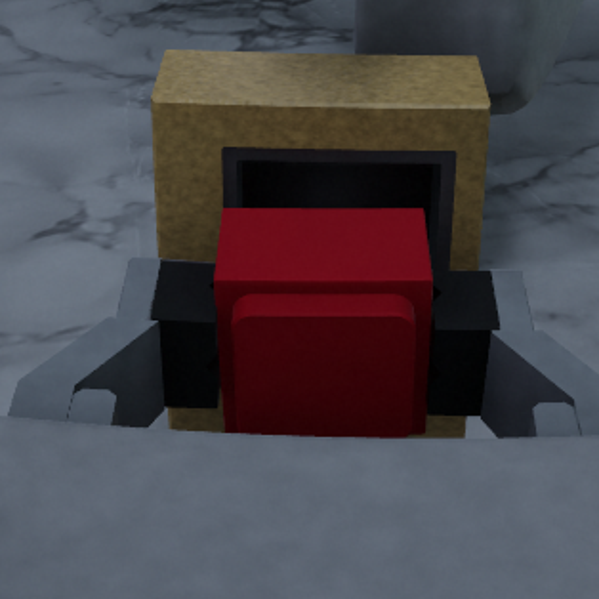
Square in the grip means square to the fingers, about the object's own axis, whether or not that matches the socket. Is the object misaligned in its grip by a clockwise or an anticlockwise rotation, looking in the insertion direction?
Anticlockwise

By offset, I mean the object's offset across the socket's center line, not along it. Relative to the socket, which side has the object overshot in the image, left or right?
Left

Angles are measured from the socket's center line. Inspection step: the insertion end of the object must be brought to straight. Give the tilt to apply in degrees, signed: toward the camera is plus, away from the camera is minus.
-4°

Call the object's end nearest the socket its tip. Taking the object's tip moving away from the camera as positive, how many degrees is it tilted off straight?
-4°
